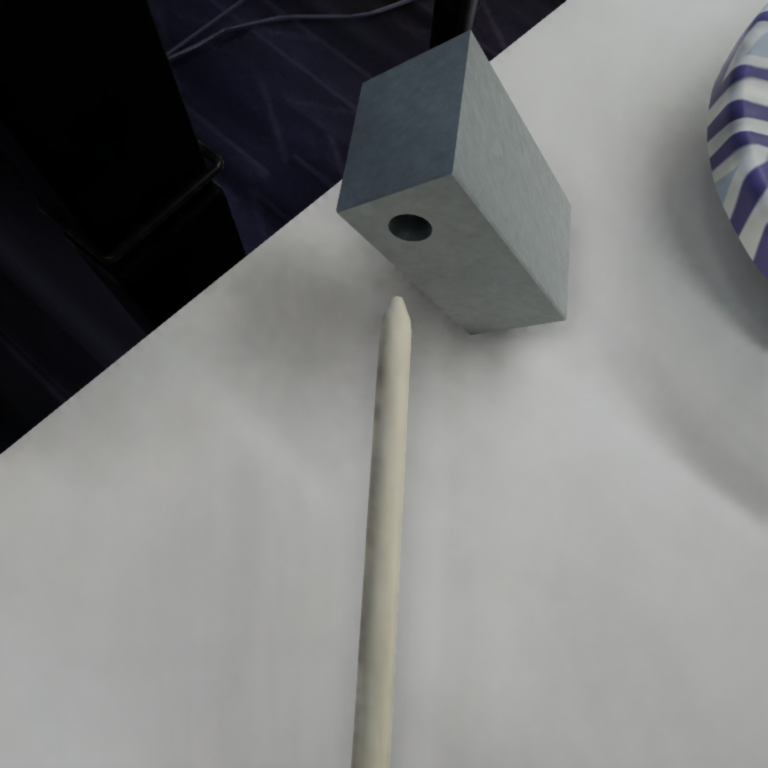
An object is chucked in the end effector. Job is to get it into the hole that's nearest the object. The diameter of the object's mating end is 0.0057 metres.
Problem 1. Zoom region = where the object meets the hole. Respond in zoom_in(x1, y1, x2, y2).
zoom_in(300, 170, 570, 440)
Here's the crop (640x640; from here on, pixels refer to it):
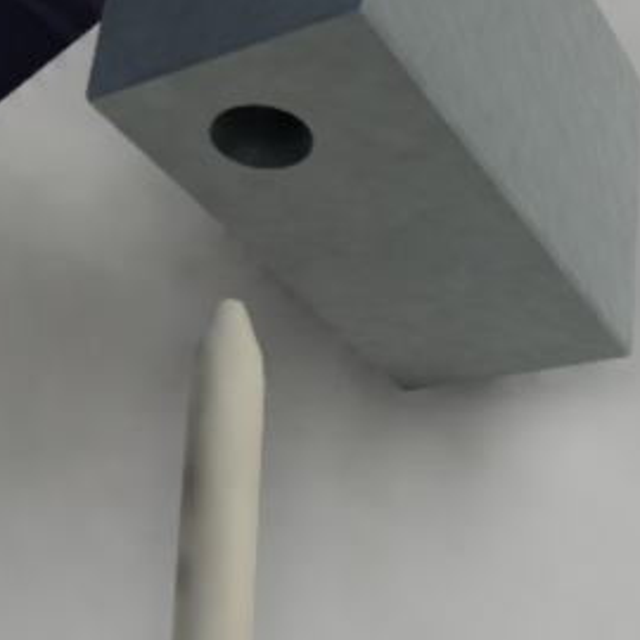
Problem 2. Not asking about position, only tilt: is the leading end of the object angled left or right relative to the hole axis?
left
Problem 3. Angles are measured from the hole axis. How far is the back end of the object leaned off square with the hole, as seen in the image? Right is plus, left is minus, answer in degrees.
5°
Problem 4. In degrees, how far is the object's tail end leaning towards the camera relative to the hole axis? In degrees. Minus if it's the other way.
-6
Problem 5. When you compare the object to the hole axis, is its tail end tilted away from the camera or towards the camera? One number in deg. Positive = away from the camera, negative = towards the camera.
6
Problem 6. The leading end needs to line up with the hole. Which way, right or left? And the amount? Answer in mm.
0 mm
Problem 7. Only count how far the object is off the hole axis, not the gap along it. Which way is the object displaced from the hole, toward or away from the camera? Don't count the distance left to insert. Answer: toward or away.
toward
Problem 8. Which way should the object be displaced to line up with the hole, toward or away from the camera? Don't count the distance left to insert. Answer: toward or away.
away
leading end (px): (230, 304)
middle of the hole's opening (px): (261, 138)
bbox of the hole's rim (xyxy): [209, 104, 313, 169]
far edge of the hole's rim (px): (256, 168)
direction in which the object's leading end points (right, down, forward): [0.06, -0.97, 0.24]
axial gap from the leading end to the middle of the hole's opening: 16 mm
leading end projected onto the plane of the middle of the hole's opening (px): (258, 123)
